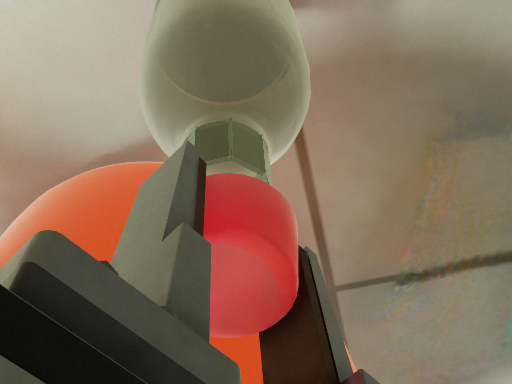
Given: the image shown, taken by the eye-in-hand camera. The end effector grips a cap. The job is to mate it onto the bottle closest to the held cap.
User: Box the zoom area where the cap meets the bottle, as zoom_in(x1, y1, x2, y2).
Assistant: zoom_in(120, 80, 370, 330)
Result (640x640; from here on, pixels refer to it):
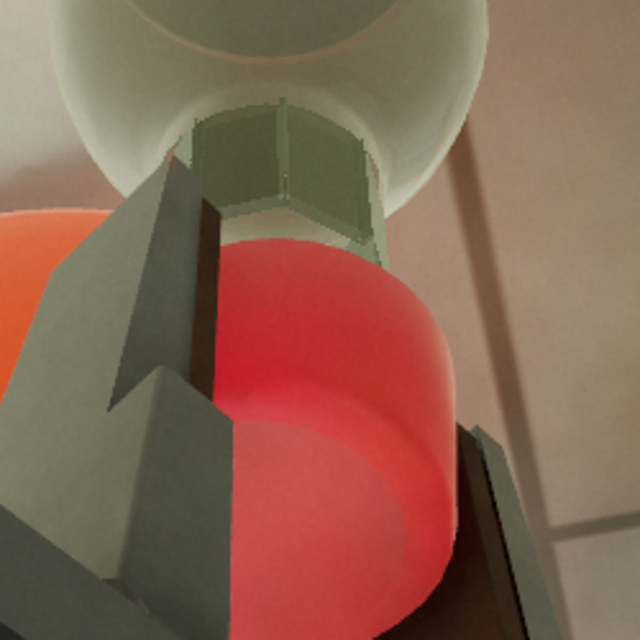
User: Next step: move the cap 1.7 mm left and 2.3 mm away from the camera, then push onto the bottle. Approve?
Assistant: Not yet. Swing the cap's rear end 5° right and 3° away from the camera, pivoting on its leading end. Then make that move, and guide it straight on.
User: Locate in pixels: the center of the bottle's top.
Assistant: [268, 302]
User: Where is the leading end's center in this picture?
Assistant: [286, 372]
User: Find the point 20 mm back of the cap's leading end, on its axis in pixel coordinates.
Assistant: [265, 512]
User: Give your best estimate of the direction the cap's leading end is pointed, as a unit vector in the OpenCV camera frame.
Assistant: [0.05, -0.53, 0.85]
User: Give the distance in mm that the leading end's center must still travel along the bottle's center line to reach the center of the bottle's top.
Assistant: 14.6 mm
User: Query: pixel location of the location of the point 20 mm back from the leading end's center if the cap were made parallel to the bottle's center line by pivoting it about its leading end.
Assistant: [288, 521]
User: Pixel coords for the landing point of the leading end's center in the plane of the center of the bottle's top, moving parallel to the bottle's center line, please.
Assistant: [285, 283]
